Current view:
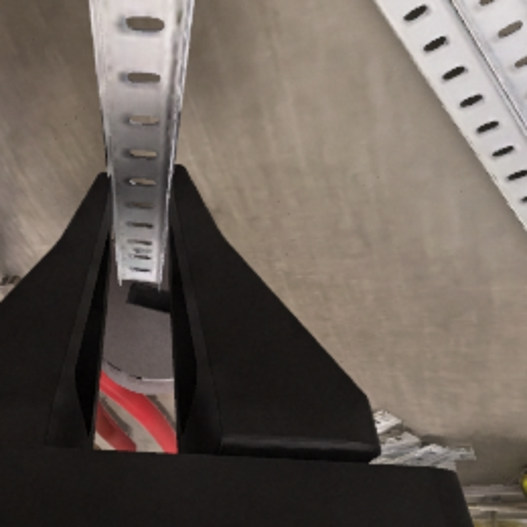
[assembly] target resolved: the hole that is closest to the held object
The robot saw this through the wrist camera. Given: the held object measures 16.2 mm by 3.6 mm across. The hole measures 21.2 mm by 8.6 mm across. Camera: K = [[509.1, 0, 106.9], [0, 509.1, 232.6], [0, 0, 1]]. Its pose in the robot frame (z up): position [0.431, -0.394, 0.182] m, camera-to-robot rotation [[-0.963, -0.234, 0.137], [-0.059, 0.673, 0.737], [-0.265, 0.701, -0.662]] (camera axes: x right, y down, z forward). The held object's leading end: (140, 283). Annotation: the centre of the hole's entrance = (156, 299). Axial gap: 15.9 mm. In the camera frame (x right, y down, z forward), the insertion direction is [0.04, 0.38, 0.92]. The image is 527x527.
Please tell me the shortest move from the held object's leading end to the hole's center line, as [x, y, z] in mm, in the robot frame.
[-7.5, 0.0, 0.1]
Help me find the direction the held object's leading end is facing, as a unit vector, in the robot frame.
[-0.03, 0.95, -0.32]
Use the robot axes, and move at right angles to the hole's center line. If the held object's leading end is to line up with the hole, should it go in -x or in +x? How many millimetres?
7.5 mm -x
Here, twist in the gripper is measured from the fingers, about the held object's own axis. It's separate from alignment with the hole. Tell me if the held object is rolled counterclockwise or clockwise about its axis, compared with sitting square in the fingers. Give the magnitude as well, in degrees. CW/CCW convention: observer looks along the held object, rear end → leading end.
5° clockwise
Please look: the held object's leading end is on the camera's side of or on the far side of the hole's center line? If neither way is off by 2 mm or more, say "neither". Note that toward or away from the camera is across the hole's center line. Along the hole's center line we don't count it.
neither
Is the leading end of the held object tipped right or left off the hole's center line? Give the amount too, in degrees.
1° right
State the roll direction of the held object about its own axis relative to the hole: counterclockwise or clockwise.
Counterclockwise
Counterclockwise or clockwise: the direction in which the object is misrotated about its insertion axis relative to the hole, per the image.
counterclockwise
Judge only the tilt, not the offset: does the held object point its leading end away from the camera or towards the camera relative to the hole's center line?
Towards
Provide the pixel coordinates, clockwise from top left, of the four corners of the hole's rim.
(134, 283), (183, 296), (178, 315), (129, 302)
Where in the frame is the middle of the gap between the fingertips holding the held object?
(140, 184)
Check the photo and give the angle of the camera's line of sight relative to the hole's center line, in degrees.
15
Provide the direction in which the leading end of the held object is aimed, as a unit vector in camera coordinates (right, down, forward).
[0.06, 0.42, 0.91]
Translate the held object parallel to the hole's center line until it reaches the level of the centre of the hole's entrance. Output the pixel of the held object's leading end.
(139, 294)
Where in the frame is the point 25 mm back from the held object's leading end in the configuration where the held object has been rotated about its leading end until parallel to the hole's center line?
(141, 263)
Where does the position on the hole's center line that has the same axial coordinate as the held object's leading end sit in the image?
(158, 288)
